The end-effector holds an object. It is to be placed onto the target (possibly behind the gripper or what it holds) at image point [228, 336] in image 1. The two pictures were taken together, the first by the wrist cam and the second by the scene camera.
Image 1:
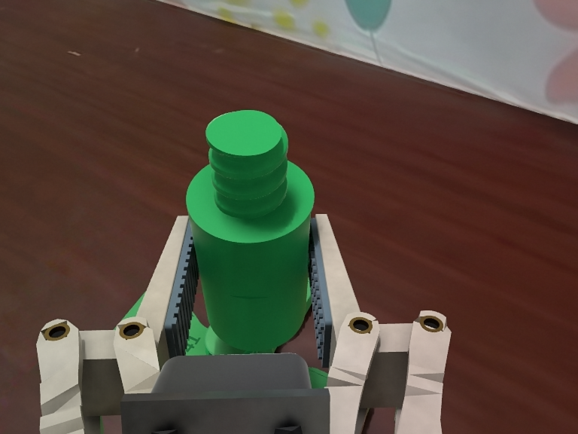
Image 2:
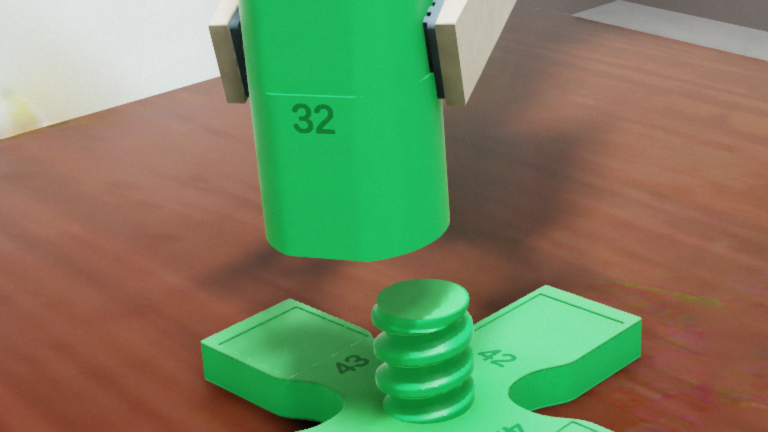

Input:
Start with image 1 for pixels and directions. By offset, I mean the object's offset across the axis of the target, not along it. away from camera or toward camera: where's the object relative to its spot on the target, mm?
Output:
away from camera, 0.8 mm

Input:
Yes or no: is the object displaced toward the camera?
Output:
No

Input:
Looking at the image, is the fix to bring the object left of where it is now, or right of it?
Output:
The fix is to bring it left.

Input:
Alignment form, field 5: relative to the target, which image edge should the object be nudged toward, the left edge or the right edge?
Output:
Left edge

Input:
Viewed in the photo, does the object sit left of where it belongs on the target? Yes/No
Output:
No

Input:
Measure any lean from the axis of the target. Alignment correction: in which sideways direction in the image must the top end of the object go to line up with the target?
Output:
Left

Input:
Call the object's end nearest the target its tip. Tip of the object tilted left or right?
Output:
Left
